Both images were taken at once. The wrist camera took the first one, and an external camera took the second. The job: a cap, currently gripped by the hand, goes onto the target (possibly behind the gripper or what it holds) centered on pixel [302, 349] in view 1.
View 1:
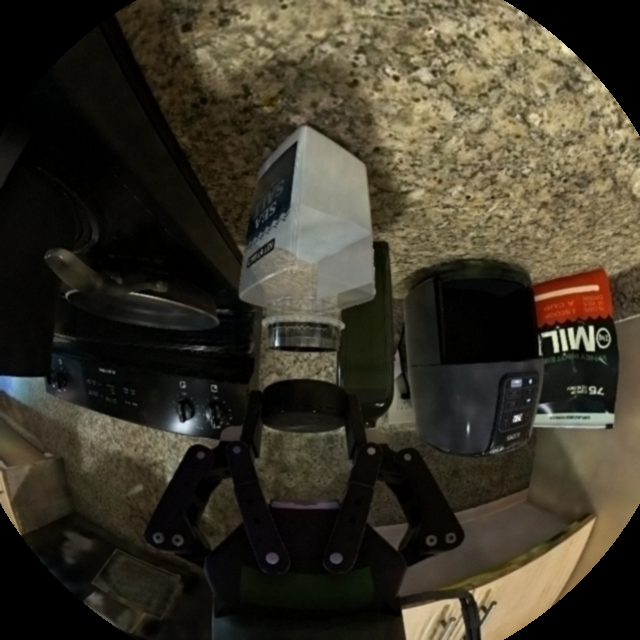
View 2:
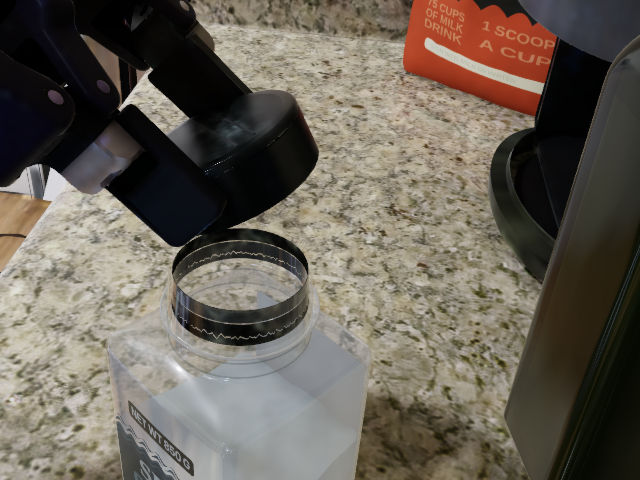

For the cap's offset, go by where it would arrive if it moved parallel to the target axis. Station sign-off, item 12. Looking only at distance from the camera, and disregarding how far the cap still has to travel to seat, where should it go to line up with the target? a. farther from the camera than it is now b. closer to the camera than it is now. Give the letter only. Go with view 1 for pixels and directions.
a
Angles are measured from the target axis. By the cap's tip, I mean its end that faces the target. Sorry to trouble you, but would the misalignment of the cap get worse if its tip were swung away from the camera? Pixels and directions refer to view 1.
Yes
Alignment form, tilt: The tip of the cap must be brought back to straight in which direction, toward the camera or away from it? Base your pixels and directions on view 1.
The tip must be brought back 27° toward the camera.
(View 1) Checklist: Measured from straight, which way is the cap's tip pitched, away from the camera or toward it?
The tip is pitched 27° away from the camera.
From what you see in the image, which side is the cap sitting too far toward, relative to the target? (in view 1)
The right
